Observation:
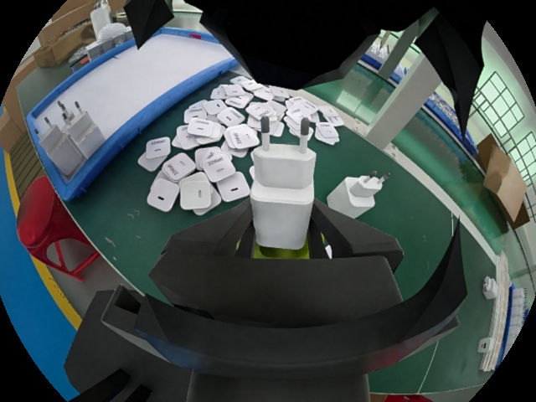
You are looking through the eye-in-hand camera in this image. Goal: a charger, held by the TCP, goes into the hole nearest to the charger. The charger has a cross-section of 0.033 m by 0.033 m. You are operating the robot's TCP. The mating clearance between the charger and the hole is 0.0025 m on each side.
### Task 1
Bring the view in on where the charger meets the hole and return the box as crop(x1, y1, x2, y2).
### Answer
crop(170, 30, 410, 270)
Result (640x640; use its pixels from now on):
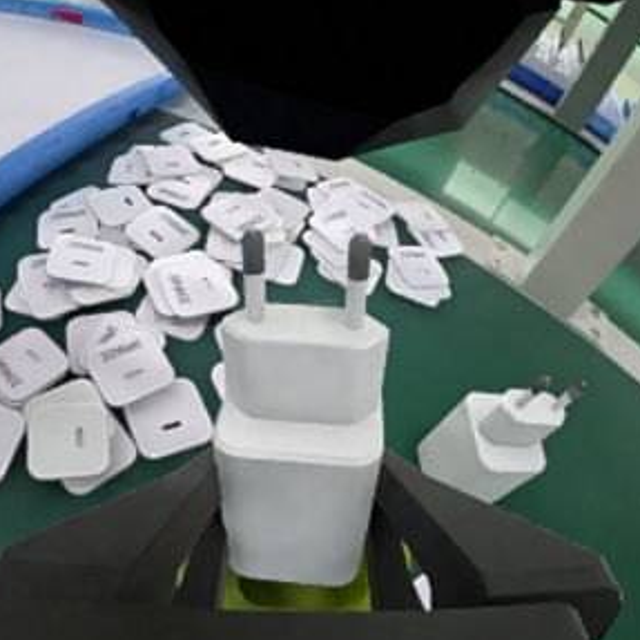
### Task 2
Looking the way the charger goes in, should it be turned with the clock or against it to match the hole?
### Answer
Against it
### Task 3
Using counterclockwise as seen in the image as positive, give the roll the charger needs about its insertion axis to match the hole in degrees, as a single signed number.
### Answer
9
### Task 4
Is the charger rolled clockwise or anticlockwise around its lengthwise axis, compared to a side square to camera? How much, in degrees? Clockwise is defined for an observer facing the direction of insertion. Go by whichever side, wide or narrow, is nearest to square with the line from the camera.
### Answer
Clockwise, 4 degrees
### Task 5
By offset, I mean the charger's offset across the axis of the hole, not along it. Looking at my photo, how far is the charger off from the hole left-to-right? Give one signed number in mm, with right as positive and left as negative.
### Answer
-5.2 mm
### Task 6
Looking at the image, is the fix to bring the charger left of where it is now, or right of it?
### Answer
The fix is to bring it right.
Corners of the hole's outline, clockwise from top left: x=240, y=476, x=361, y=487, x=367, y=609, x=237, y=605
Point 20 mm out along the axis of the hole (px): x=325, y=522
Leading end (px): x=297, y=530
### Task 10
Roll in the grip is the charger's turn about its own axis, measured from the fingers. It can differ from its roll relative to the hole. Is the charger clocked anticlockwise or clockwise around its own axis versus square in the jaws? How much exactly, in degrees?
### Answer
Clockwise, 6 degrees
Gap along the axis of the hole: 11.9 mm
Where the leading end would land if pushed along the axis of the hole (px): x=286, y=542
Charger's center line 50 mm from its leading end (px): x=303, y=376
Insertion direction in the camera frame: [-0.19, 0.41, 0.89]
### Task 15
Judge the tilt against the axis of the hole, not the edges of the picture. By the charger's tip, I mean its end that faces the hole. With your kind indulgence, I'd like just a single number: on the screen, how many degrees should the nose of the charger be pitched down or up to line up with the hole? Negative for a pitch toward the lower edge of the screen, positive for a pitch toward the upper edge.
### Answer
+20°
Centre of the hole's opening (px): x=304, y=543
